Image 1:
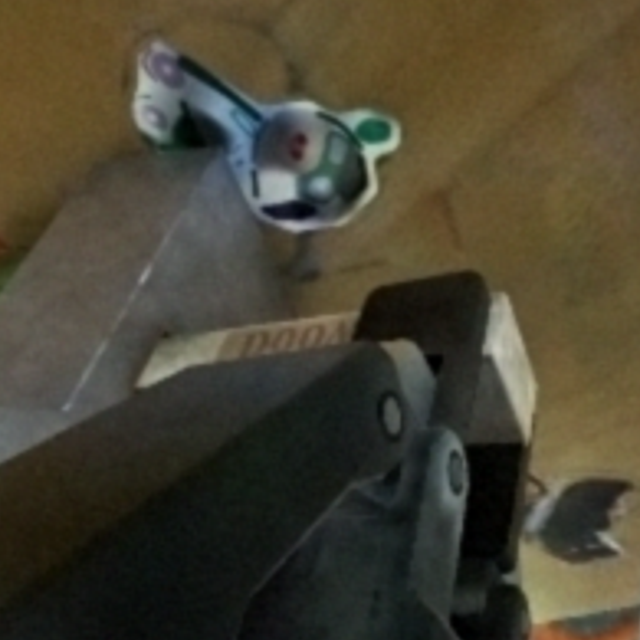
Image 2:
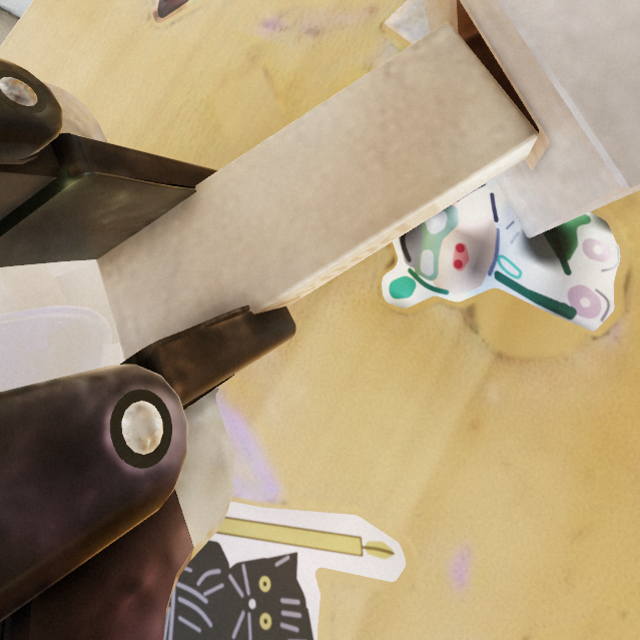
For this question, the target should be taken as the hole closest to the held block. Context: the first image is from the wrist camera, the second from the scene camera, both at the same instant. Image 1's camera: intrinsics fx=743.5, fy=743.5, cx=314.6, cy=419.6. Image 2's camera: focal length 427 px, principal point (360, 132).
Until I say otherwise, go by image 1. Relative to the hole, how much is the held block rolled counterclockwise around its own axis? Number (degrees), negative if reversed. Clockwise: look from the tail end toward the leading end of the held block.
-0.6
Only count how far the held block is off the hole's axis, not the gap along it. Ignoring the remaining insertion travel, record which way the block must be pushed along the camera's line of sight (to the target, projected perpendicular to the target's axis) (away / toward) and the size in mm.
Away, 2.5 mm
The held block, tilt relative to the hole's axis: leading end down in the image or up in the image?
down
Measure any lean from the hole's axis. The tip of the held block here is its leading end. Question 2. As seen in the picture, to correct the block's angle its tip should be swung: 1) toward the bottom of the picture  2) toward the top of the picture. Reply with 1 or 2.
2
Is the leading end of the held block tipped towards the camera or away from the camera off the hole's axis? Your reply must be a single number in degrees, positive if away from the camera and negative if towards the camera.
5.3
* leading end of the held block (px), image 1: (178, 399)
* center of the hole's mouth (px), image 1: (178, 400)
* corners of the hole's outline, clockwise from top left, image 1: (165, 330), (216, 408), (190, 466), (133, 390)
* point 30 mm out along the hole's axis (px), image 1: (297, 404)
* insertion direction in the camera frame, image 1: [-0.91, -0.04, 0.41]
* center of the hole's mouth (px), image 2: (492, 79)
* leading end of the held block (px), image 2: (489, 89)
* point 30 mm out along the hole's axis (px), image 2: (343, 150)
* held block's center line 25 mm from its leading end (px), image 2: (369, 166)
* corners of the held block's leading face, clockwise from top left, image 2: (447, 19), (540, 134), (529, 156), (451, 56)
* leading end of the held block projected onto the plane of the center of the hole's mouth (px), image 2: (498, 85)
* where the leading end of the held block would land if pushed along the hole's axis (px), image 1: (171, 399)
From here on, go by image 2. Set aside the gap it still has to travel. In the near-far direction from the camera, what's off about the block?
It's too near the camera.
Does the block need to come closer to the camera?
No.
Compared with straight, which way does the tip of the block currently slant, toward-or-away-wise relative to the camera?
Away from the camera
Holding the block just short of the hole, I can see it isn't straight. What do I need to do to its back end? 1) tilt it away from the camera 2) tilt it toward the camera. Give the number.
1
